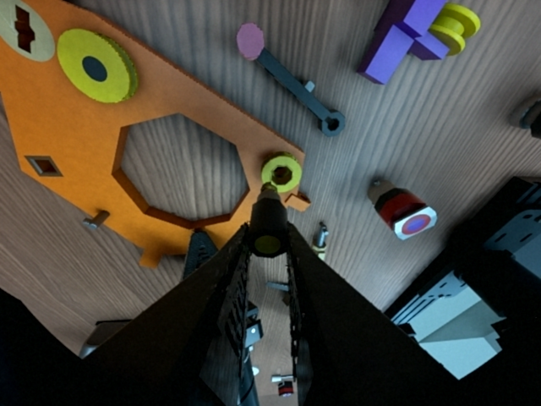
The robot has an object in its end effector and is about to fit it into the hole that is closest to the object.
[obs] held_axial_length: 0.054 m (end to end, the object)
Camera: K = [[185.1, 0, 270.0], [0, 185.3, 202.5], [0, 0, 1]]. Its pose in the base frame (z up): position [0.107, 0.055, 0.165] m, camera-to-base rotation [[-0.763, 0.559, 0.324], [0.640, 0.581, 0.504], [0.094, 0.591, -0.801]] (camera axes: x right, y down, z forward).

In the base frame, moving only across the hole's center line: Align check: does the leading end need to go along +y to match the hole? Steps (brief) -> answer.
Move right ≈ 11.5 mm, along [-0.89, 0.46, 0.00]
Move to the far side ≈ 6.0 mm, along [0.46, 0.89, 0.00]
y: 11.5 × 0.46 + 6.0 × 0.89 = 10.6 mm
So: Yes
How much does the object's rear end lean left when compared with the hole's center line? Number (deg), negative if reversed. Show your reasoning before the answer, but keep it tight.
Leading end at (269, 188)
50 mm back along its center line: (267, 239)
If it were straight, that would be at (277, 240)
The difference has a component of 9.5 px left
At about 1.97 px/mm, that's 9.5 / 1.97 = 4.8 mm
Its rear end leans asin(4.8 / 50) = 6° that way, so its leading end points right
So: 6
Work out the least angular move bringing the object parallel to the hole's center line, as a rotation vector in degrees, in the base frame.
[-4, -4, 0]
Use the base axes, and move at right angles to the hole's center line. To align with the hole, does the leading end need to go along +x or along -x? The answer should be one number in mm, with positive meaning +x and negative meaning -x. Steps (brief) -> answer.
Move right ≈ 11.5 mm, along [-0.89, 0.46, 0.00]
Move to the far side ≈ 6.0 mm, along [0.46, 0.89, 0.00]
x: 11.5 × -0.89 + 6.0 × 0.46 = -7.5 mm
So: -7.5
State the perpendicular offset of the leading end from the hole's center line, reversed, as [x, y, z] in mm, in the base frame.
[-7.4, 10.7, 0.0]
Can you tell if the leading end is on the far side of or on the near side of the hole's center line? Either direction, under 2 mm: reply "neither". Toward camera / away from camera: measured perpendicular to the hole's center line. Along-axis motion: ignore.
Near side
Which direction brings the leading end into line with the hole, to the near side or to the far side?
Far side
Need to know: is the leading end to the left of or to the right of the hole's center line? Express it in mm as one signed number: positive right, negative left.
-11.5
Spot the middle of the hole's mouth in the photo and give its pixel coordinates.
(281, 175)
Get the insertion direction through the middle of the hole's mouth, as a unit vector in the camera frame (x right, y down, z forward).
[-0.09, -0.59, 0.80]
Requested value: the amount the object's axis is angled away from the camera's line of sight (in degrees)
31
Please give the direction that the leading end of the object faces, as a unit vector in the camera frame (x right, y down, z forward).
[0.01, -0.58, 0.81]
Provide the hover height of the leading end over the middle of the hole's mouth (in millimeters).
23.8
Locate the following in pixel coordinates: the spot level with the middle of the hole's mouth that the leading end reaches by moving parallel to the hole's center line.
(266, 172)
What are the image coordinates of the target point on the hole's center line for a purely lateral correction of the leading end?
(286, 191)
